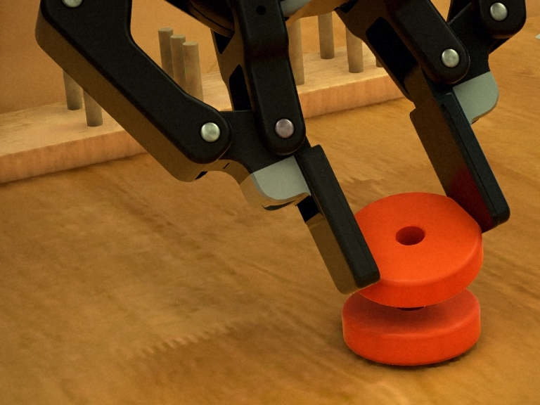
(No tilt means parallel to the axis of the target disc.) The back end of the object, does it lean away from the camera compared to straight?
No
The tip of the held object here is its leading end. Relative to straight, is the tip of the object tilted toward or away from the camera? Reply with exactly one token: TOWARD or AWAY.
AWAY
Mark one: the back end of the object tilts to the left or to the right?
left
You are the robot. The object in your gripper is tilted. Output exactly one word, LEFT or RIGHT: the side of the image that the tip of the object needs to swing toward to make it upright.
LEFT
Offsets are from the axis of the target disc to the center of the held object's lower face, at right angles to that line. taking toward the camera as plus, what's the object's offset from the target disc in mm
+1.4 mm
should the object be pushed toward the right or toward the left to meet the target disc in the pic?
toward the left
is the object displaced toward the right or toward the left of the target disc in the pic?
toward the right
